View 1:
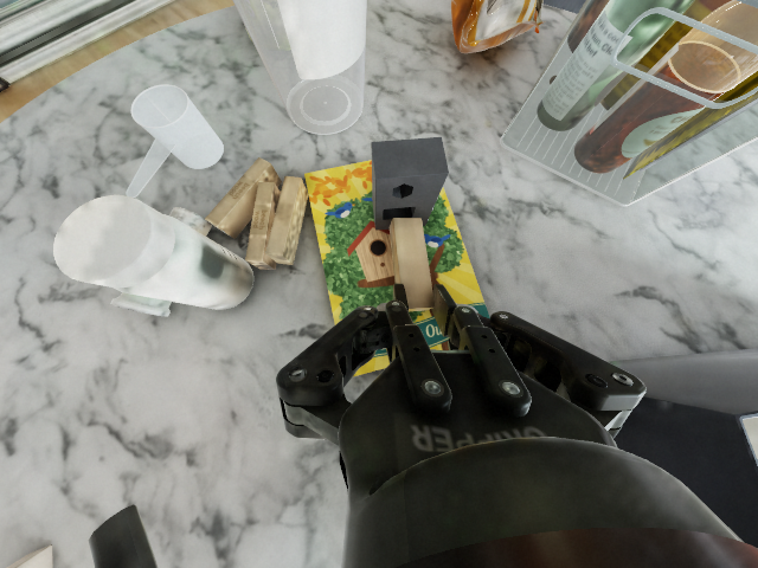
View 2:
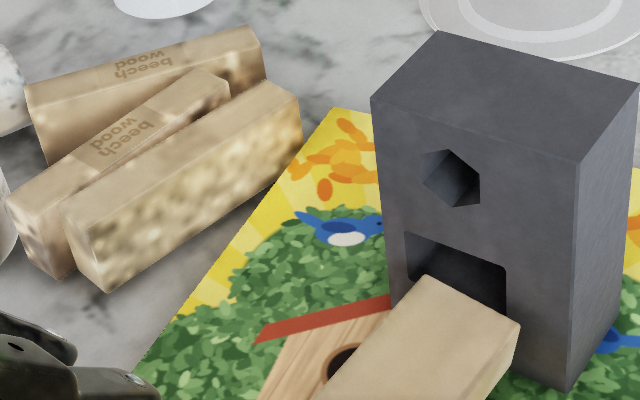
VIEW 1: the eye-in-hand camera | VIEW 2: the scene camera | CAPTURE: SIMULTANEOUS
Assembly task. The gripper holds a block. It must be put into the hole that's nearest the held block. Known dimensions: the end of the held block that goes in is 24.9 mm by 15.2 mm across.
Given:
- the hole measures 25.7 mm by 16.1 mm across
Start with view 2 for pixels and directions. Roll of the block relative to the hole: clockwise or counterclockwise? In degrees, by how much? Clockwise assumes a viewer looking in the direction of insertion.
9° clockwise
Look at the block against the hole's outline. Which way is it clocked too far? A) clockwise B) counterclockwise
A
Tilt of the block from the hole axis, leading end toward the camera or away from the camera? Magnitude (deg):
1° away
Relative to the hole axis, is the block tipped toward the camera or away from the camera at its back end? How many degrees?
1° toward
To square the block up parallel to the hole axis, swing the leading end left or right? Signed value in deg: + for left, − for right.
1
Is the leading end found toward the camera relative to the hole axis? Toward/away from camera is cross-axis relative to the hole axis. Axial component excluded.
No
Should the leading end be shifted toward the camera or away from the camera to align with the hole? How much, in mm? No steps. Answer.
4 mm toward
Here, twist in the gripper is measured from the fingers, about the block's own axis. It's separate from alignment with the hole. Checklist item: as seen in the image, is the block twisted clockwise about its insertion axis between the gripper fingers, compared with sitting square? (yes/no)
Yes
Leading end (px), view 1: (404, 222)
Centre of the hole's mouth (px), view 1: (398, 213)
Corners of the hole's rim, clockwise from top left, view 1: (383, 209), (415, 206), (412, 217), (382, 219)
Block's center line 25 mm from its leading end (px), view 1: (408, 249)
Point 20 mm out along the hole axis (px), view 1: (401, 236)
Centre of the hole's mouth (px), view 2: (454, 273)
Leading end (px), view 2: (468, 318)
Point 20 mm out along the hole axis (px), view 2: (408, 332)
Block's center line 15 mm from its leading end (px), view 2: (433, 361)
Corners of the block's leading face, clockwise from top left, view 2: (424, 271), (522, 323), (511, 364), (418, 313)
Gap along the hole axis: 4 mm
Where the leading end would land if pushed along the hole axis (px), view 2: (477, 305)
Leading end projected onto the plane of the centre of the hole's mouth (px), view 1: (404, 217)
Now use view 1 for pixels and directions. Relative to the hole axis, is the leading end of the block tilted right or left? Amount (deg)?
0°
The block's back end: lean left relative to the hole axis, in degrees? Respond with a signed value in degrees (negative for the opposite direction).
0
